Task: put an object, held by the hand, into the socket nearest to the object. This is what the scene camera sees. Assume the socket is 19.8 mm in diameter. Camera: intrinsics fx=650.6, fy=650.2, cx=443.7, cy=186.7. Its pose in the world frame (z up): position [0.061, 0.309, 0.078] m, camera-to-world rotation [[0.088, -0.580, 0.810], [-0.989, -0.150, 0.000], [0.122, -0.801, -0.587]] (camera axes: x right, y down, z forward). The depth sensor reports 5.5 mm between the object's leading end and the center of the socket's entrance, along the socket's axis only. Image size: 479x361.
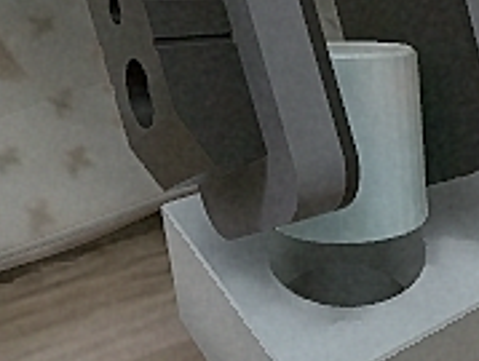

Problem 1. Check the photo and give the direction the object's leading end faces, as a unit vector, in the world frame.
[-0.32, -0.14, -0.94]

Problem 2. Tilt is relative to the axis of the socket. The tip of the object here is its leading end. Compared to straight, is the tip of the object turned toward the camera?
Yes

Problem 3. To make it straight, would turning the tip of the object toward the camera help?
No

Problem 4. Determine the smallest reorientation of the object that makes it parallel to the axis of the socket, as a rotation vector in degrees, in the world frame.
[8, -19, 0]

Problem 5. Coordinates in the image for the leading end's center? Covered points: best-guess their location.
(350, 215)

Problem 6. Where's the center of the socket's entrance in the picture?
(348, 248)

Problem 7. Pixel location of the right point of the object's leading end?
(427, 212)

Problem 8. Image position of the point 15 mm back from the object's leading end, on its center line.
(346, 91)

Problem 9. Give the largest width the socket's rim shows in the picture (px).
159 px

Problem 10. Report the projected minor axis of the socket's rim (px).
106 px

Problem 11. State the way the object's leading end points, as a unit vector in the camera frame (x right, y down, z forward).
[-0.01, 0.96, 0.29]

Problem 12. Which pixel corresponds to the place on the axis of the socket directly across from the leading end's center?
(349, 215)

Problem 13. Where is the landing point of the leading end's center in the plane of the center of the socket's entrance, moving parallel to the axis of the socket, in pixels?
(349, 248)

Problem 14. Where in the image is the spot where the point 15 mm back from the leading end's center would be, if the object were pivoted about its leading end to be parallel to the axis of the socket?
(356, 107)
